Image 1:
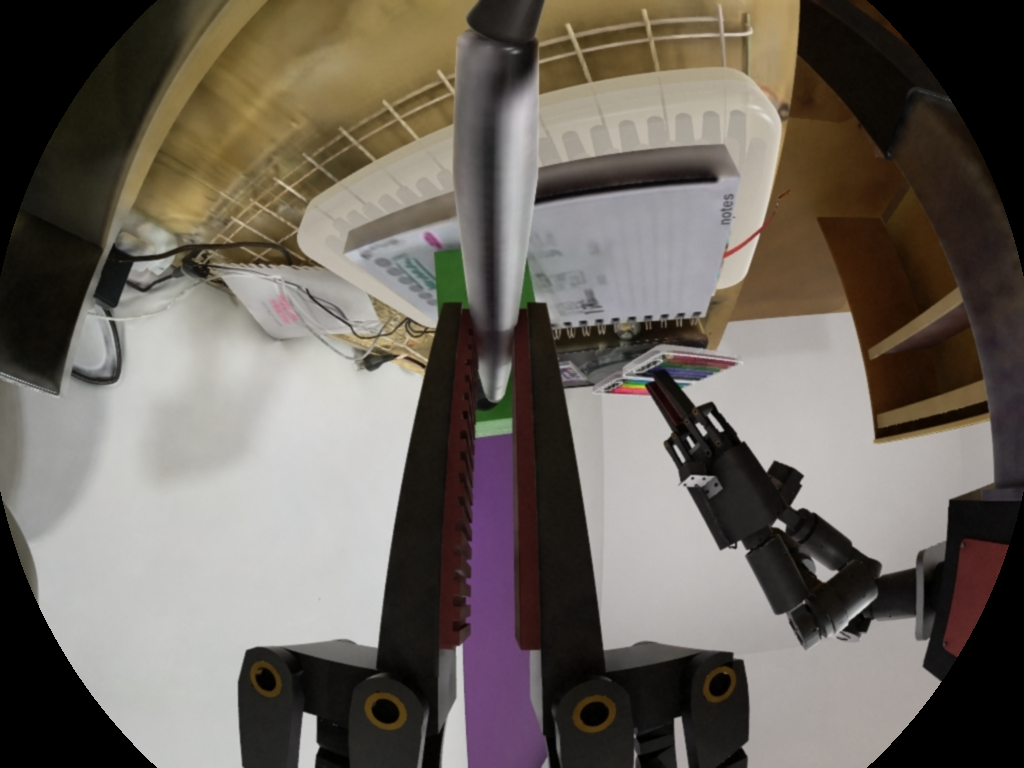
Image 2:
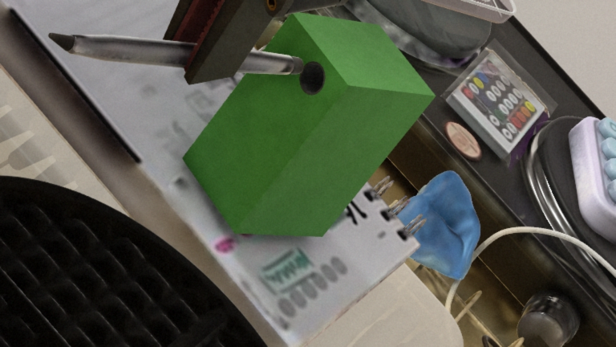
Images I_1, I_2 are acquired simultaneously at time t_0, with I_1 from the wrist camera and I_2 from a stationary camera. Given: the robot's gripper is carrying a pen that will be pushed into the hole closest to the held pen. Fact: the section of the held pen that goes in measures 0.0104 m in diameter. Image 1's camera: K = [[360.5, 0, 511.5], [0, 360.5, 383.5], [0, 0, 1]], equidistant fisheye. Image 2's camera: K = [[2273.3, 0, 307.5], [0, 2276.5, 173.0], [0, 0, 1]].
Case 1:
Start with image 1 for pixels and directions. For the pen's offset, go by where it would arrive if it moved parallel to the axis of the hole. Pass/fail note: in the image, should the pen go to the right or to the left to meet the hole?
To the left
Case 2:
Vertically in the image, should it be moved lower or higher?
Higher
